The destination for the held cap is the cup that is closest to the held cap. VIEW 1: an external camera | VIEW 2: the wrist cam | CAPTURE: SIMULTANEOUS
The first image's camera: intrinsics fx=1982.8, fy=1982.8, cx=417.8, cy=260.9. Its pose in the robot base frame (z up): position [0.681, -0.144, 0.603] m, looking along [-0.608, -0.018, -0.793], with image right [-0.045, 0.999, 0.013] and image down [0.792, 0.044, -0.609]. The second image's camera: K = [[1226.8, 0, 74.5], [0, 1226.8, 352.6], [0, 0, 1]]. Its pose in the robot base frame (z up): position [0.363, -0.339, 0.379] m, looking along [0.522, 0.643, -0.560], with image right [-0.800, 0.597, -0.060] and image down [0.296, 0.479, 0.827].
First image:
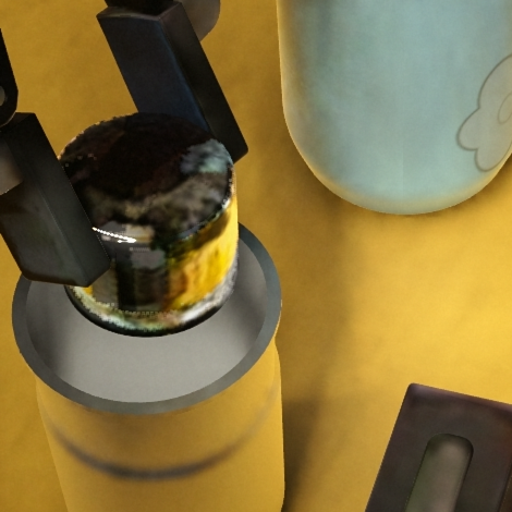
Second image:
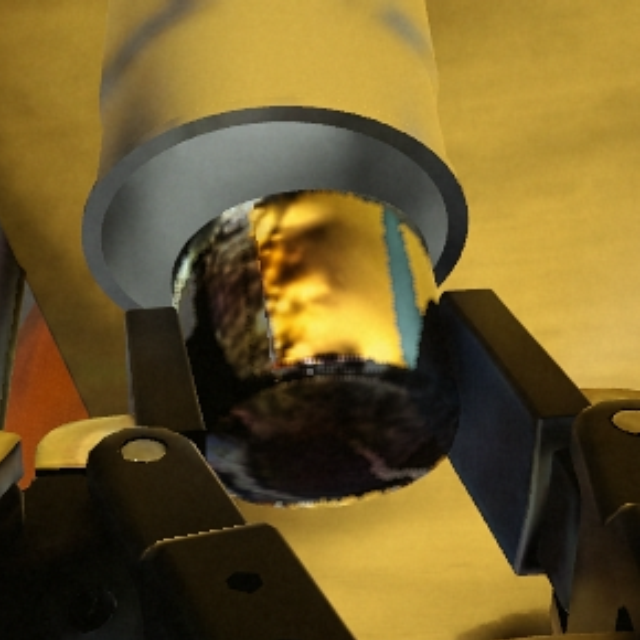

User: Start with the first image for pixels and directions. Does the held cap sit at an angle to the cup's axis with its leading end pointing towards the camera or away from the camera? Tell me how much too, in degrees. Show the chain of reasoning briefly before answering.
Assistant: If it were straight, the held cap would be seen about 38° from end-on
It's seen about 41° from end-on
Its tail end leans 41 - 38 = 3° away from the camera, so its leading end points towards the camera
=> 3 deg towards
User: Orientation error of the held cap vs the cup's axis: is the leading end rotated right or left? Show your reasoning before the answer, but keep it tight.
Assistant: Leading end at (151, 270)
30 mm back along its center line: (140, 174)
If it were straight, that would be at (137, 180)
The difference has a component of 4.0 px right
At about 5.0 px/mm, that's 4.0 / 5.0 = 0.8 mm
Its tail end leans asin(0.8 / 30) = 2° that way, so its leading end points left
=> left
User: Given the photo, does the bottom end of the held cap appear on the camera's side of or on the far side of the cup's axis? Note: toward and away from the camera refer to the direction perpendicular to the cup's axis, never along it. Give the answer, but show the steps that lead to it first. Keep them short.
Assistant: The first image: leading end at (151, 270), cup at (147, 304)
The second image: leading end at (297, 271), cup at (270, 238)
Let g be the gap along the axis, d the offset away from the first image's camera, and s the offset to the right in the first image
s ≈ 2.0 mm
In the first image it looks 7.0 mm out along the axis: 0.6 g + 0.8 d = 7.0
In the second image it looks 5.0 mm out along the axis: 0.77 g - 0.43 d + 0.47 s = 5.0
Solving: g = 7.2 mm, d = 3.4 mm
=> far side
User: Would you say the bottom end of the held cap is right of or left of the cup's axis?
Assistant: right
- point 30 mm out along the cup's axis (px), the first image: (133, 217)
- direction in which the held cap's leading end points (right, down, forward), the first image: [-0.03, 0.65, 0.76]
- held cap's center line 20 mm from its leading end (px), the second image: (312, 383)
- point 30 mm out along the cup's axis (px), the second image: (276, 406)
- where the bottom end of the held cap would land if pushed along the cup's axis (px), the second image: (295, 234)
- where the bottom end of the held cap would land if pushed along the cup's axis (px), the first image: (154, 290)
